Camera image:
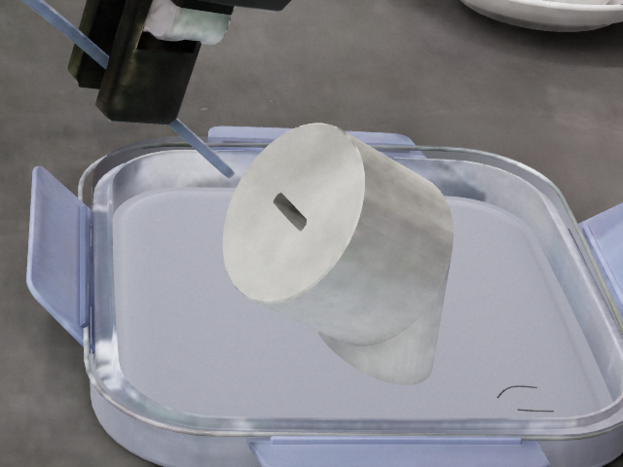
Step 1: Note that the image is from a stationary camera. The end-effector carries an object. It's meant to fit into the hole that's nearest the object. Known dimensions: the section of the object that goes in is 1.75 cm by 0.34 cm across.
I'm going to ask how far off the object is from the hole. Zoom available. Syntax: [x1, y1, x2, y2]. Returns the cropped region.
[120, 90, 390, 360]
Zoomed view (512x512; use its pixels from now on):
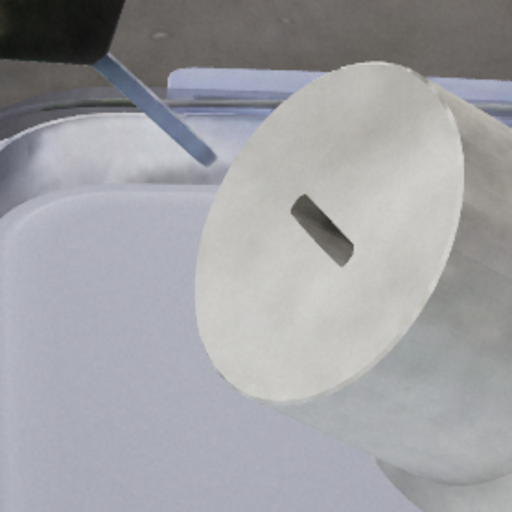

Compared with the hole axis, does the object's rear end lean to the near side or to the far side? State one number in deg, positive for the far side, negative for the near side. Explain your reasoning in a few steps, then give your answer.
If it were straight, the object would be seen about 52° from end-on
It's seen about 47° from end-on
Its rear end leans 52 - 47 = 5° to the near side, so its leading end points to the far side
So: -5

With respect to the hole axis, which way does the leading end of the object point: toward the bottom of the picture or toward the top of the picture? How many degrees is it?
Down, 9°
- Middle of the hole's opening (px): [322, 230]
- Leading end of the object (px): [202, 151]
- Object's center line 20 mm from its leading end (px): [123, 85]
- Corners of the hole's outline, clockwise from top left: [303, 190], [357, 248], [341, 270], [287, 212]
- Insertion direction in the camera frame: [0.67, 0.34, 0.66]
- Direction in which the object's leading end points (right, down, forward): [0.53, 0.45, 0.72]

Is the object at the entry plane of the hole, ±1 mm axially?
No
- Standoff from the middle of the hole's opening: 27.5 mm
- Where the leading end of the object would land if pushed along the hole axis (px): [328, 217]
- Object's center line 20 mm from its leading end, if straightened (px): [104, 99]
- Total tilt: 11°
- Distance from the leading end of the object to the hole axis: 2.1 mm
